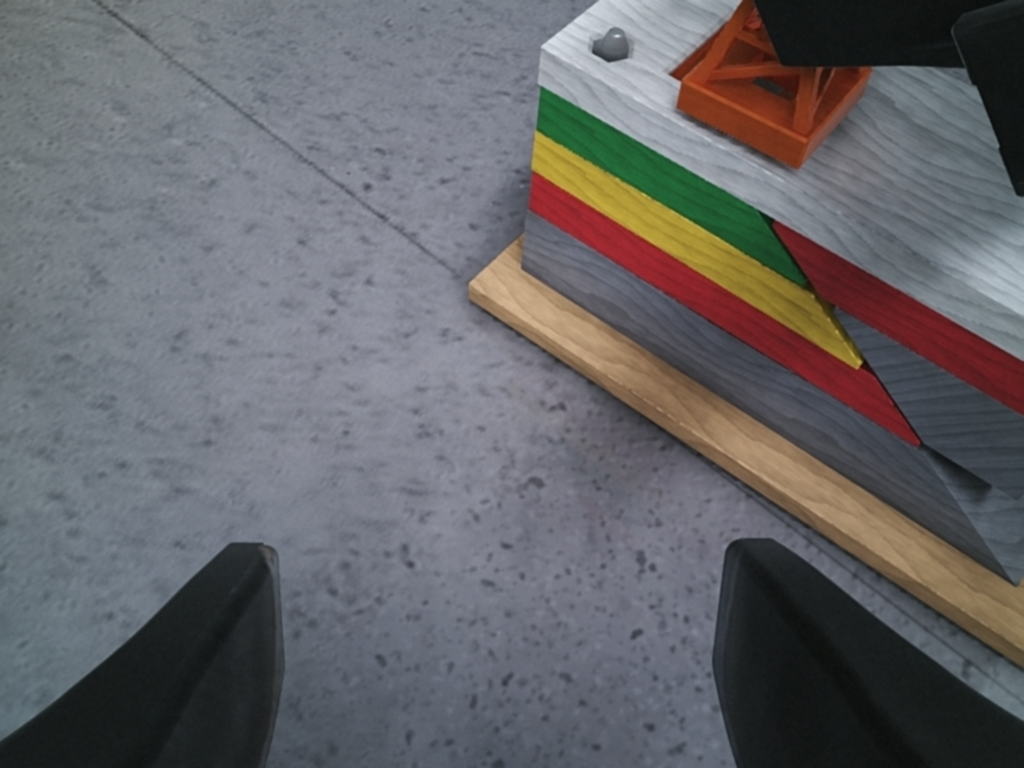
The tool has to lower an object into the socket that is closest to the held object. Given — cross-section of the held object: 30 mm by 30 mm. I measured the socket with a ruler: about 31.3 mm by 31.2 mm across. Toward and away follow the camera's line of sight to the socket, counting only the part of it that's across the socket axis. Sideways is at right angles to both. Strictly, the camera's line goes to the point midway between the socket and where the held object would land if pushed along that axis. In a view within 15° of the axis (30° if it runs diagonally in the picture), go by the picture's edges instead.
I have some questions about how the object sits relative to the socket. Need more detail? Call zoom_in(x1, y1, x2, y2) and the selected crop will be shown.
zoom_in(570, 0, 1000, 430)
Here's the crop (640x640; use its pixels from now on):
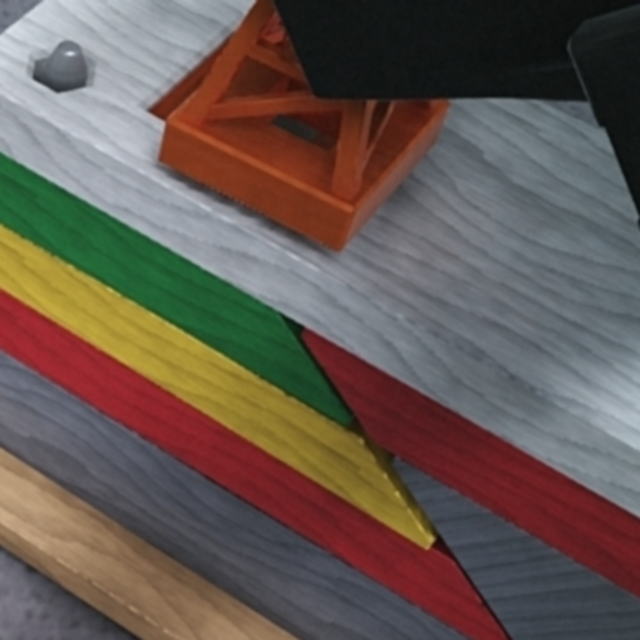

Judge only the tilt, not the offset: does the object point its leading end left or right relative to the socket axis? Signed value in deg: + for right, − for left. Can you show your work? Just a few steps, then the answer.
Leading end at (296, 154)
10 mm back along its center line: (313, 98)
If it were straight, that would be at (315, 99)
The difference has a component of 2.2 px left
At about 7.21 px/mm, that's 2.2 / 7.21 = 0.3 mm
Its upper end leans asin(0.3 / 10) = 2° that way, so its leading end points right
Answer: 2

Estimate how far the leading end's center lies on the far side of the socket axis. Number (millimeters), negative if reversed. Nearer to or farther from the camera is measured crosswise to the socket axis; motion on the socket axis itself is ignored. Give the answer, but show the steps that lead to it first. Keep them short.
Leading end at (296, 154), socket at (285, 102)
Gap along the axis ≈ 2.0 mm
Pushed straight in, it lands at (292, 165)
Its miss has a component of 59.3 px closer to the camera
Scale that way ≈ 4.33 px/mm
Offset = 59.3 / 4.33 = 13.7 mm
Answer: -13.7

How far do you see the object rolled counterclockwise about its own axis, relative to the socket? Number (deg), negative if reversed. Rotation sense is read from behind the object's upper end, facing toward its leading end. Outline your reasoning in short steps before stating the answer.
Across its leading end, its midline runs from (208, 111) to (388, 199)
Matched to the socket, that would run from (208, 111) to (387, 200)
So it's rolled about 1° counterclockwise
Answer: 1

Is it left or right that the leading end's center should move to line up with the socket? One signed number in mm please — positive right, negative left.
-4.0

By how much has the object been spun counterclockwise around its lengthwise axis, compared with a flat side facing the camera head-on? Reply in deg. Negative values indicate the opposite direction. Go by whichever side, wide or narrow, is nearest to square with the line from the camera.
-18

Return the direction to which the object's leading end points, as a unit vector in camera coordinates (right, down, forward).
[-0.03, 0.57, 0.82]

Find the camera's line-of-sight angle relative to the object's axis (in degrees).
52
